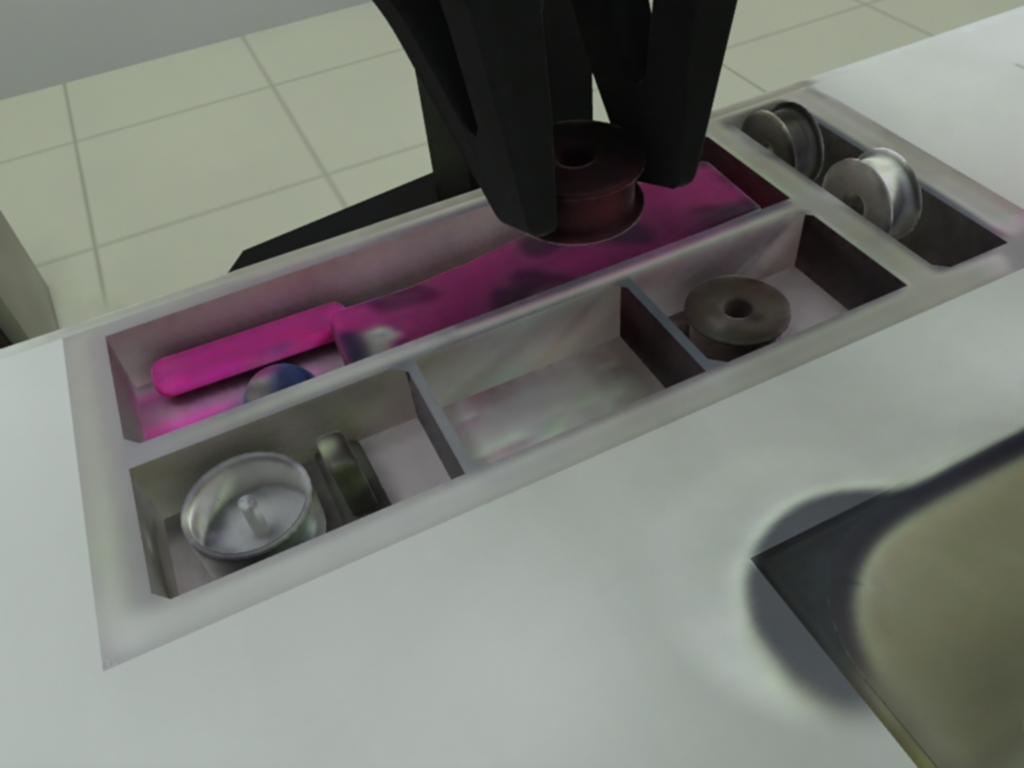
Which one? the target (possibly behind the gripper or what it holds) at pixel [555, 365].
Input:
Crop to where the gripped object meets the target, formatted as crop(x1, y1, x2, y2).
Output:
crop(240, 0, 870, 630)
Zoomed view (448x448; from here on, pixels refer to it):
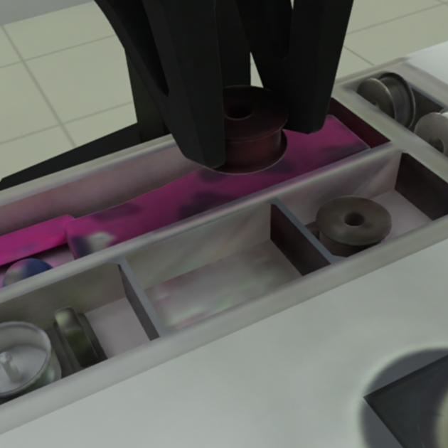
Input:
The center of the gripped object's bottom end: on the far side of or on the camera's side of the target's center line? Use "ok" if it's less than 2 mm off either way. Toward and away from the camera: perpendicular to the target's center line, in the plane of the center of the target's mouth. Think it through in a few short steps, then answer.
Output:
Leading end at (239, 145), target at (224, 259)
Gap along the axis ≈ 31.8 mm
Pushed straight in, it lands at (242, 250)
Its miss has a component of 8.6 px away from the camera
Scale that way ≈ 2.77 px/mm
Offset = 8.6 / 2.77 = 3.1 mm
=> Far side
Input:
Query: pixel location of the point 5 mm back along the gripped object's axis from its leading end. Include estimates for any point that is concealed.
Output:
(238, 125)
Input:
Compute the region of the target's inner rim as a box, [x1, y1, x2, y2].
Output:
[123, 199, 331, 334]
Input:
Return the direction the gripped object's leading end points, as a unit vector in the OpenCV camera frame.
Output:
[0.08, 0.68, 0.73]
